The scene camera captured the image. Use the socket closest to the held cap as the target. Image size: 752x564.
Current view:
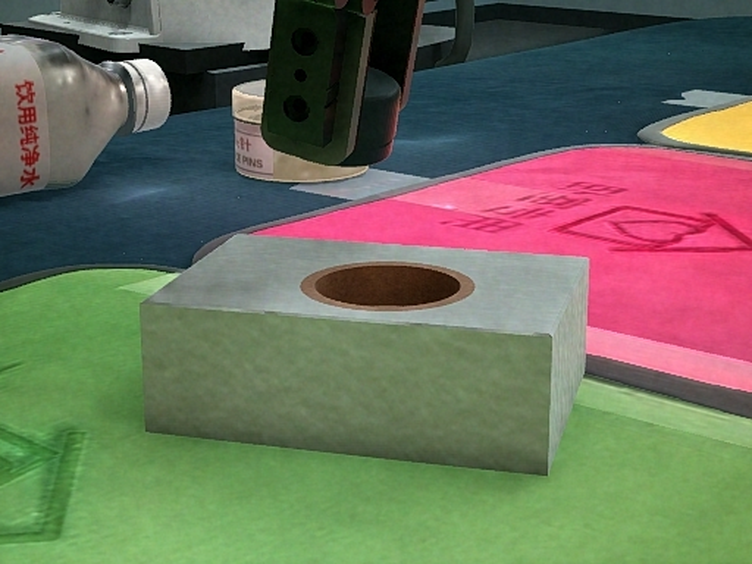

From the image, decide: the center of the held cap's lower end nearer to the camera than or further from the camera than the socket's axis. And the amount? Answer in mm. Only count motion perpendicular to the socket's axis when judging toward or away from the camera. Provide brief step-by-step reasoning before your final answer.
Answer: Lower end at (332, 145), socket at (387, 285)
Gap along the axis ≈ 30.3 mm
Pushed straight in, it lands at (333, 263)
Its miss has a component of 21.9 px further from the camera
Scale that way ≈ 1.12 px/mm
Offset = 21.9 / 1.12 = 19.6 mm
Answer: 19.6 mm further
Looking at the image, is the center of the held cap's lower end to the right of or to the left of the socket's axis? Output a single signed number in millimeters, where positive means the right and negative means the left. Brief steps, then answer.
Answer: Lower end at (332, 145), socket at (387, 285)
Gap along the axis ≈ 30.3 mm
Pushed straight in, it lands at (333, 263)
Its miss has a component of 54.0 px to the left
Scale that way ≈ 4.06 px/mm
Offset = 54.0 / 4.06 = 13.3 mm
Answer: -13.3
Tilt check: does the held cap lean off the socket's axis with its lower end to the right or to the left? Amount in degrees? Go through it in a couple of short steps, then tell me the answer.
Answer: Lower end at (332, 145)
10 mm back along its center line: (337, 107)
If it were straight, that would be at (332, 104)
The difference has a component of 5.9 px to the right
At about 4.09 px/mm, that's 5.9 / 4.09 = 1.4 mm
Its top leans asin(1.4 / 10) = 8° that way, so its lower end points to the left
Answer: 8 degrees left
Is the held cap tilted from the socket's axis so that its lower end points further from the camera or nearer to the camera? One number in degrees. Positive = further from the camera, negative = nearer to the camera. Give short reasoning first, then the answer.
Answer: If it were straight, the held cap would be seen about 79° from end-on
It's seen about 68° from end-on
Its top leans 79 - 68 = 11° nearer to the camera, so its lower end points further from the camera
Answer: +11
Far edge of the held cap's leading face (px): (334, 123)
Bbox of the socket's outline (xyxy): [314, 265, 460, 306]
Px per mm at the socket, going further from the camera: 1.2
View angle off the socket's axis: 74 degrees
